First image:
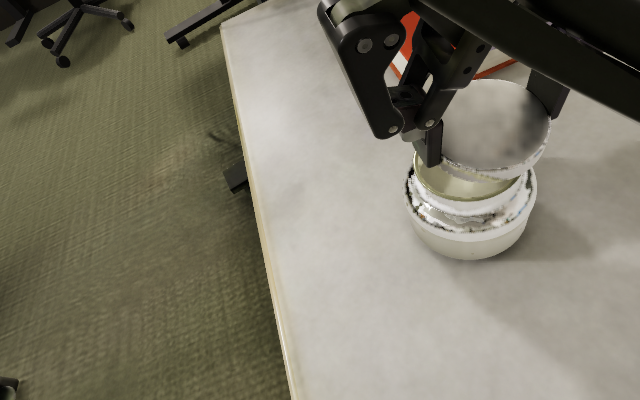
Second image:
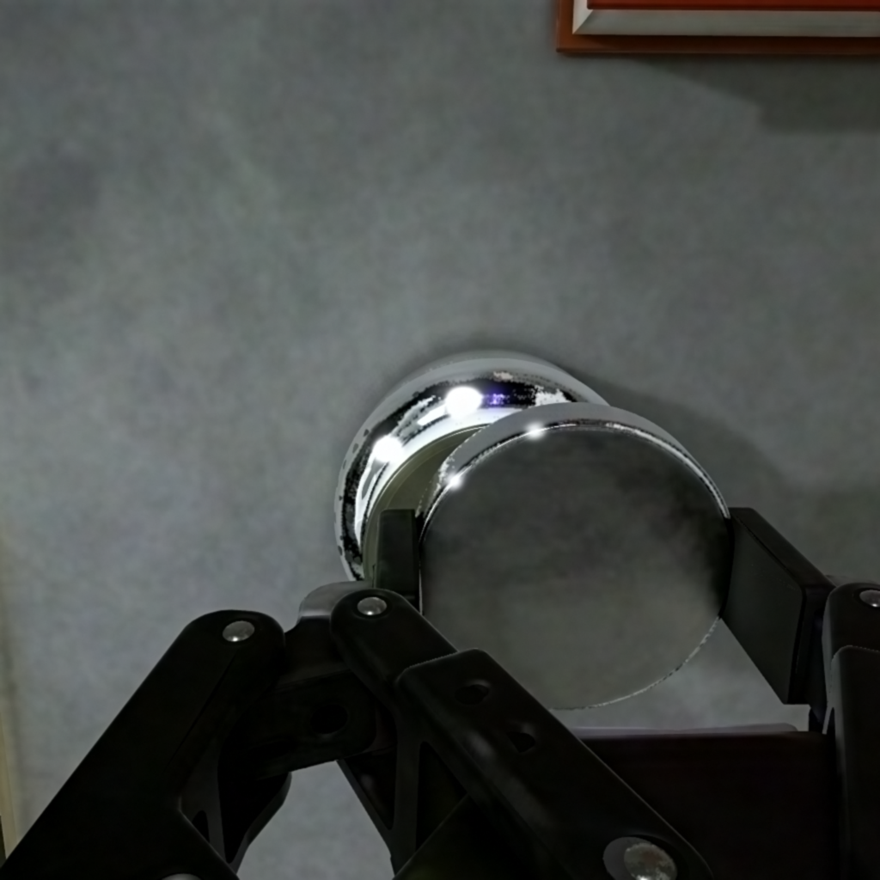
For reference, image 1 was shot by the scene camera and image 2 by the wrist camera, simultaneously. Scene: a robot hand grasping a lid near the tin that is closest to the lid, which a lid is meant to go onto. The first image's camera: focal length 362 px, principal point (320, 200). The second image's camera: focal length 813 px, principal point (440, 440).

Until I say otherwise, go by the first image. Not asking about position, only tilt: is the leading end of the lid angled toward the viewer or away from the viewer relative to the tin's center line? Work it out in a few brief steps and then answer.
If it were straight, the lid would be seen about 41° from end-on
It's seen about 37° from end-on
Its back end leans 41 - 37 = 4° toward the viewer, so its leading end points away from the viewer
So: Away

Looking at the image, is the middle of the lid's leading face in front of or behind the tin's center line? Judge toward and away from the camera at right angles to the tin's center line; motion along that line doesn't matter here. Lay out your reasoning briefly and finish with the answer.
The first image: leading end at (482, 135), tin at (466, 156)
The second image: leading end at (563, 548), tin at (502, 560)
Let g be the gap along the axis, d the offset away from the first image's camera, and s the offset to the right in the first image
s ≈ 7.9 mm
In the first image it looks 11.9 mm out along the axis: 0.62 g + 0.78 d - 0.02 s = 11.9
In the second image it looks 0.0 mm out along the axis: 0.38 g - 0.68 d + 0.63 s = 0.0
Solving: g = 6.0 mm, d = 10.7 mm
So: Behind

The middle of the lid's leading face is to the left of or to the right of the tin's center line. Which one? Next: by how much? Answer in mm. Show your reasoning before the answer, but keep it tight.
Leading end at (482, 135), tin at (466, 156)
Gap along the axis ≈ 6.0 mm
Pushed straight on, it lands at (481, 142)
Its miss has a component of 14.8 px to the right
Scale that way ≈ 1.86 px/mm
Offset = 14.8 / 1.86 = 8.0 mm
So: 8.0 mm right

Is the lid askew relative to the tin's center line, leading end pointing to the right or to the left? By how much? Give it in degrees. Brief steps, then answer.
Leading end at (482, 135)
10 mm back along its center line: (484, 124)
If it were straight, that would be at (483, 123)
The difference has a component of 1.5 px to the right
At about 1.99 px/mm, that's 1.5 / 1.99 = 0.8 mm
Its back end leans asin(0.8 / 10) = 5° that way, so its leading end points to the left
So: 5 degrees left
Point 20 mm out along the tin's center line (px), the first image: (466, 133)
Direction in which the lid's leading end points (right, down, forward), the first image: [0.25, 0.45, 0.85]
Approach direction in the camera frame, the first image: [0.30, 0.53, 0.79]
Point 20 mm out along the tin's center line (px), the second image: (510, 599)
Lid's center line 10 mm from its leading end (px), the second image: (572, 571)
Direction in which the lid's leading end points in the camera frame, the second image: [-0.03, -0.33, 0.94]
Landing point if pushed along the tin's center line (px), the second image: (559, 538)
